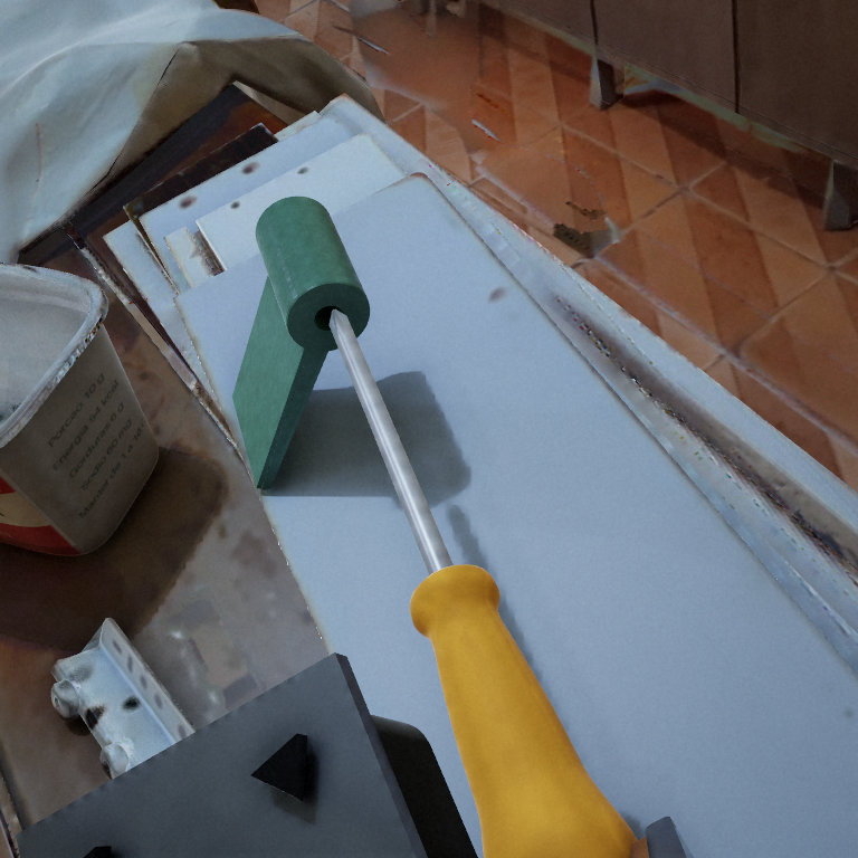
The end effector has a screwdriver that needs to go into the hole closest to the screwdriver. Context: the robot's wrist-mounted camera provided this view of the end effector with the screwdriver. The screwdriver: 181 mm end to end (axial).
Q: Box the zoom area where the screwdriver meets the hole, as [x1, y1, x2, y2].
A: [240, 250, 420, 430]
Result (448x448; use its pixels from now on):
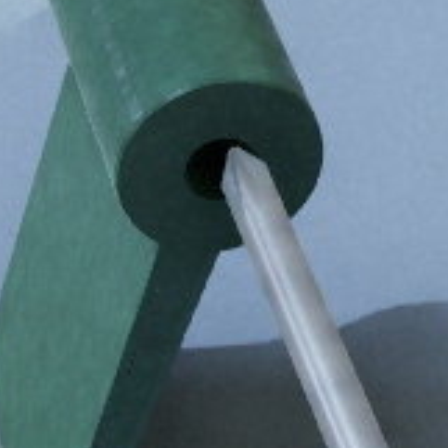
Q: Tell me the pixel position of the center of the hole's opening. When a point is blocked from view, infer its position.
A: (221, 169)
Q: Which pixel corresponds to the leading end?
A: (232, 148)
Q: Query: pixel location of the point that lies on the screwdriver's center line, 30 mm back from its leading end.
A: (311, 341)
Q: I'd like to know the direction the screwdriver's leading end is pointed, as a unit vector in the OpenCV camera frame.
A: [-0.31, -0.66, 0.68]
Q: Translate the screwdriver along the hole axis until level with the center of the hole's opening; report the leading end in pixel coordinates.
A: (223, 127)
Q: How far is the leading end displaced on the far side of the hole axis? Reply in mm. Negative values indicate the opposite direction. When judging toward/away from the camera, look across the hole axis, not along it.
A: -5
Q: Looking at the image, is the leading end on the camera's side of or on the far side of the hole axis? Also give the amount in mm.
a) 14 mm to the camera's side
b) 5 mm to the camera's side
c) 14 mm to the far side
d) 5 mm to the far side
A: b
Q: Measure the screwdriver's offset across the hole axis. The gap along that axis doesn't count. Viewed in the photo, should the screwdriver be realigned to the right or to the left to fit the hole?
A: Left
